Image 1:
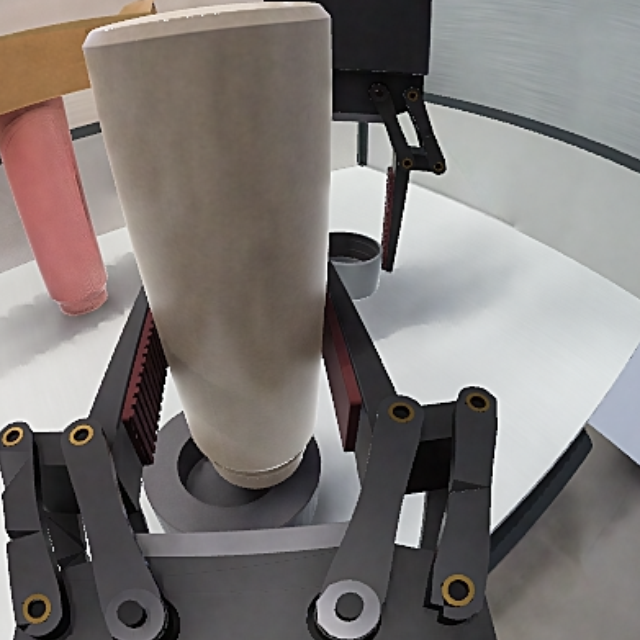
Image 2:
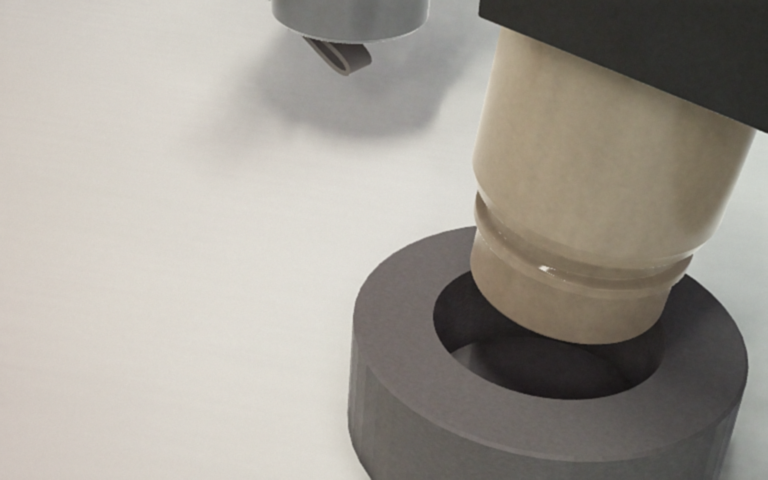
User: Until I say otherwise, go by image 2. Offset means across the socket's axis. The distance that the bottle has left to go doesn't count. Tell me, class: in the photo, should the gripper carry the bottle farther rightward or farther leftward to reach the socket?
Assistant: It should carry it farther leftward.

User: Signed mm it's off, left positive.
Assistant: -2.3 mm

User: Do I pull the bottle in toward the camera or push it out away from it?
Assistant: Pull it in toward the camera, 14.3 mm.

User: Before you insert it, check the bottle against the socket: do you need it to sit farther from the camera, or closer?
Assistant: Closer

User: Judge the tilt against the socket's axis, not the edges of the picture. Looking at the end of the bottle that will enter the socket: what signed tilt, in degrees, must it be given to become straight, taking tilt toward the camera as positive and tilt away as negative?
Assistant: 4°

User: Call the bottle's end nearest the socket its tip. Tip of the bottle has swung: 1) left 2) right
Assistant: 1

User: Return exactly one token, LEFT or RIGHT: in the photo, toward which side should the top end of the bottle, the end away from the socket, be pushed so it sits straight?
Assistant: LEFT

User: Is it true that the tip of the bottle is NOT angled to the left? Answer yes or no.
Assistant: no
